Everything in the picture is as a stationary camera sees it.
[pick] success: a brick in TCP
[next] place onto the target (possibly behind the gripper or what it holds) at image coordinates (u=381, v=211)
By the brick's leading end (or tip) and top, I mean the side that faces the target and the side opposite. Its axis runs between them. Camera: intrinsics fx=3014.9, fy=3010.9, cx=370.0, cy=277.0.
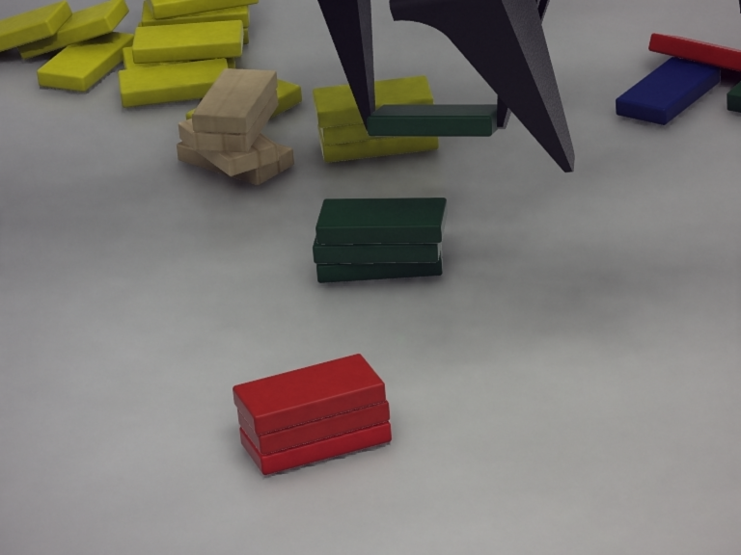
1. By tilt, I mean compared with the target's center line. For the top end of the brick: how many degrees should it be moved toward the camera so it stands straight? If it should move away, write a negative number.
+14°
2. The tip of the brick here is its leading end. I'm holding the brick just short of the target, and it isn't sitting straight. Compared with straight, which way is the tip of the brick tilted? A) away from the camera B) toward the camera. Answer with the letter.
B
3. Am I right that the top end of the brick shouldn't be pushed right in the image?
Yes
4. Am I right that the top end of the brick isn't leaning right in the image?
No
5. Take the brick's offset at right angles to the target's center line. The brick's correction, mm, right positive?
-20.4 mm
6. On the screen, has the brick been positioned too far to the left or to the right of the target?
It has been positioned too far to the right.
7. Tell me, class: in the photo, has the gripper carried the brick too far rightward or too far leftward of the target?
It has carried it too far rightward.
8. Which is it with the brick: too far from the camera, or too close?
Too far from the camera, 4.2 mm.
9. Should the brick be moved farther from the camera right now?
No
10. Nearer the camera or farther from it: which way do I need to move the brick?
Nearer the camera.
